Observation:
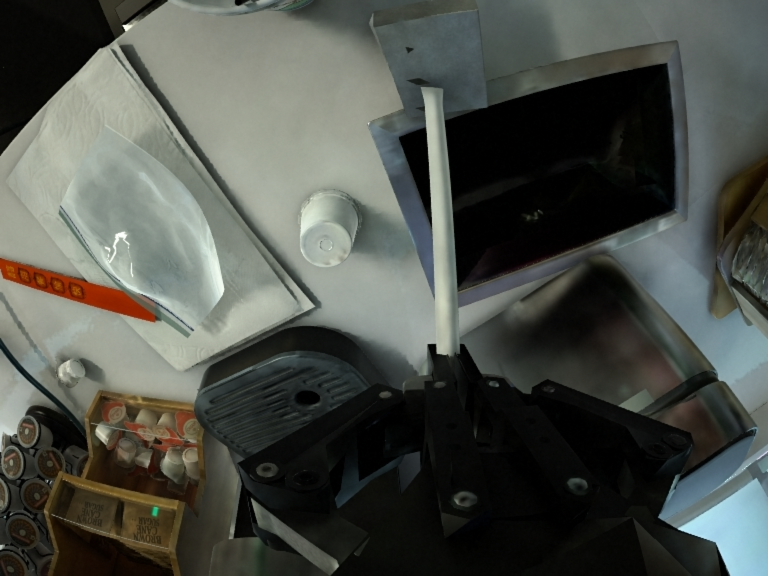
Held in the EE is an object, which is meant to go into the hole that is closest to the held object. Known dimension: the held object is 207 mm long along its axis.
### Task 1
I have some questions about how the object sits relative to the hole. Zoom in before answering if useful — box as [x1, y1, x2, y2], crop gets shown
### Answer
[370, 50, 470, 150]
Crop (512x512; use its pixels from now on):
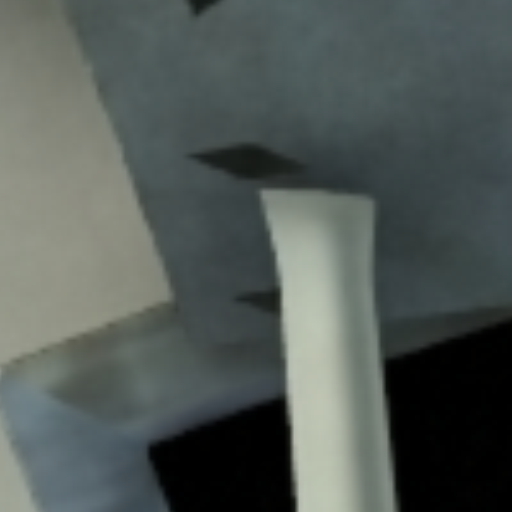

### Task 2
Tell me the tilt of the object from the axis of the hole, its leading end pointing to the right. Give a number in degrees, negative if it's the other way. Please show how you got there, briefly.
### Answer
Leading end at [318, 192]
30 mm back along its center line: [338, 394]
If it were straight, that would be at [341, 395]
The difference has a component of 3.1 px to the left
At about 9.78 px/mm, that's 3.1 / 9.78 = 0.3 mm
Its back end leans asin(0.3 / 30) = 1° that way, so its leading end points to the right
=> 1
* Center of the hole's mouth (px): [249, 162]
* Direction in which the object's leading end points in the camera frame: [0.00, -0.96, 0.27]

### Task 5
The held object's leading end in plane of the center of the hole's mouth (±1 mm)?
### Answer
No
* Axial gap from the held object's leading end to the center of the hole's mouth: 5.8 mm
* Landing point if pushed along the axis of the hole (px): [313, 157]
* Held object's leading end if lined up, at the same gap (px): [253, 197]
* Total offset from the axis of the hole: 7.2 mm
